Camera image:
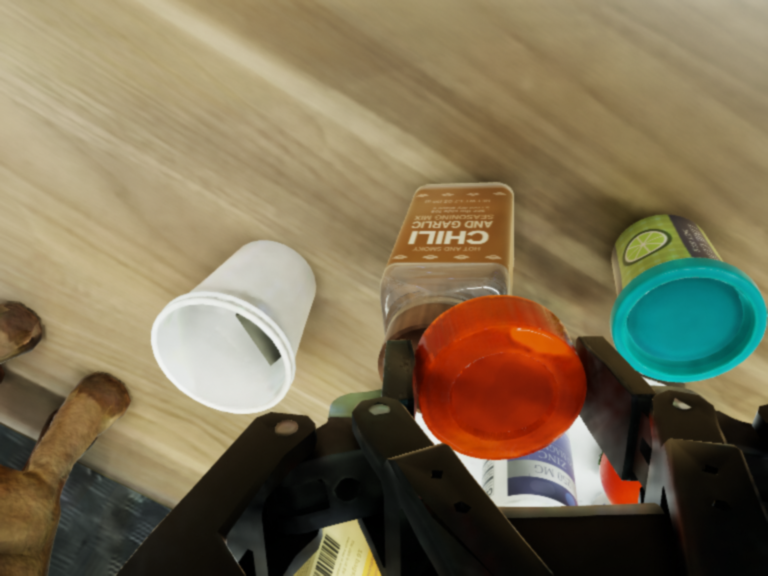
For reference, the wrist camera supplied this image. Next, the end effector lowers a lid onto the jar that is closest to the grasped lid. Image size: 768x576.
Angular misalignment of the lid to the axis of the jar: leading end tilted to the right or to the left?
Left

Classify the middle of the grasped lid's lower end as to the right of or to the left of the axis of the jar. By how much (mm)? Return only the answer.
16 mm right

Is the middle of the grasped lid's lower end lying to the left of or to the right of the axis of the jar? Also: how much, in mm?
16 mm right

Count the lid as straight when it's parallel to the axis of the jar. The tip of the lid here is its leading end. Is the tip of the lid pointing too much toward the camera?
No

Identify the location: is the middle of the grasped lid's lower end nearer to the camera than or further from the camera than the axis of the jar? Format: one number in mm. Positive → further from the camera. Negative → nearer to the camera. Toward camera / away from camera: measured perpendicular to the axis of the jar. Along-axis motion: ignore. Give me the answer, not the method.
-13

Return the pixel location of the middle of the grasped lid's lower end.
(492, 364)

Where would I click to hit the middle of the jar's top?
(436, 372)

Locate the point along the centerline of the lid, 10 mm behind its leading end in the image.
(499, 385)

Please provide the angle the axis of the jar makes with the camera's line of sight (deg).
40.6

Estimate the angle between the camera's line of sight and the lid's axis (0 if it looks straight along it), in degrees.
35.9

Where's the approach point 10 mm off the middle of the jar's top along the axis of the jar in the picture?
(432, 395)

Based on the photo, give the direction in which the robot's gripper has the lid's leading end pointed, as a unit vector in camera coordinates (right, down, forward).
[-0.01, -0.45, 0.89]

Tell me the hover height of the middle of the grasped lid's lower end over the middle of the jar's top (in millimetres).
8

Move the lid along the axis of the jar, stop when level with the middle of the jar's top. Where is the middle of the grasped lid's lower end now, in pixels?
(493, 345)

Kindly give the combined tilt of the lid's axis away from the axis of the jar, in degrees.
13.2
